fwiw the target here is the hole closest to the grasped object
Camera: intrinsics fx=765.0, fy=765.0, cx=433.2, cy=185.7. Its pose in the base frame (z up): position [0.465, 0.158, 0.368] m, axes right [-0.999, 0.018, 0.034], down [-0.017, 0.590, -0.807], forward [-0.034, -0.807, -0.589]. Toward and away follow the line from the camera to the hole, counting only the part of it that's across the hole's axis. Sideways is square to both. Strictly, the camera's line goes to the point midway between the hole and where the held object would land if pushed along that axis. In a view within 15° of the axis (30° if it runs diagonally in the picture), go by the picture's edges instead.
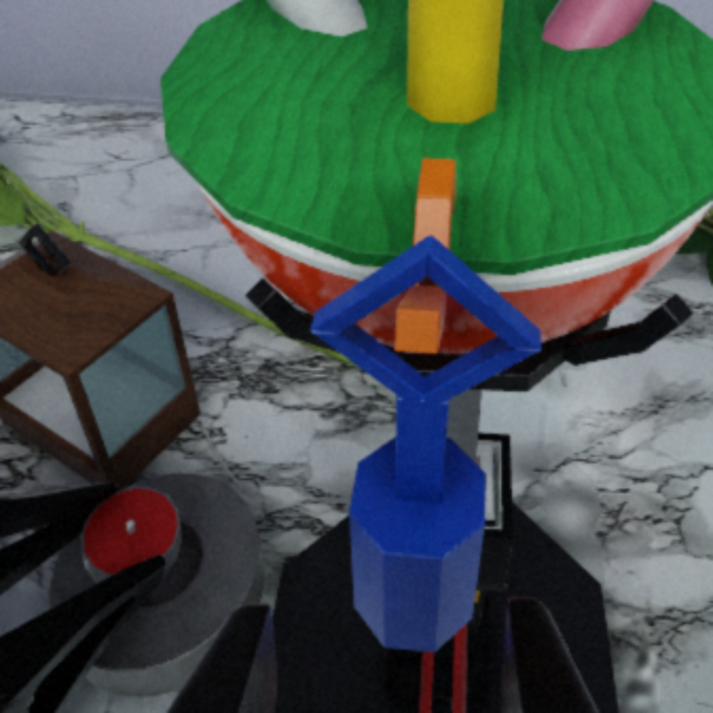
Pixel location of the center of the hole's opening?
(157, 561)
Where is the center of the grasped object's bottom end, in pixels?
(134, 545)
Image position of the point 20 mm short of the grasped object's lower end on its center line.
(129, 523)
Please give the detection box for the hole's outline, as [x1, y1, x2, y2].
[110, 519, 203, 606]
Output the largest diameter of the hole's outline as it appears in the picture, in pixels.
102 px
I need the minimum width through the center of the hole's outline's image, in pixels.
77 px
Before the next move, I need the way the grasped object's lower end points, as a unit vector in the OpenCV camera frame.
[-0.16, 0.76, 0.63]
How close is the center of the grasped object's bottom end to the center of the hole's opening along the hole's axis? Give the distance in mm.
22 mm
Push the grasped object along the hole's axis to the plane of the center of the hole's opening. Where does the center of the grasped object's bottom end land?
(143, 571)
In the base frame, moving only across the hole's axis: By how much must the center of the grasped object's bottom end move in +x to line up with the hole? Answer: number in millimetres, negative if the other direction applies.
-5
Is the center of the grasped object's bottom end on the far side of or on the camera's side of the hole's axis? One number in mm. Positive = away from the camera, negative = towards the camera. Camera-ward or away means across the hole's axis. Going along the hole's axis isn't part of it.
-1
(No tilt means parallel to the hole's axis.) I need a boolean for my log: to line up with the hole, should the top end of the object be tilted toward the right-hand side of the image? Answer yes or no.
no
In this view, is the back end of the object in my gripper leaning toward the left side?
No
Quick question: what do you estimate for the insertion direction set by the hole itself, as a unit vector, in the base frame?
[0.00, 0.00, -1.00]
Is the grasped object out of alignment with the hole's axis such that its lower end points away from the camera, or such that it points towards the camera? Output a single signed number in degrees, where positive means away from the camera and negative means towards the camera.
7
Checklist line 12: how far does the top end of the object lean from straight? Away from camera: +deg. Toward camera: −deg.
-7°
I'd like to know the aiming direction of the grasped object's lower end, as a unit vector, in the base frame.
[0.13, -0.06, -0.99]
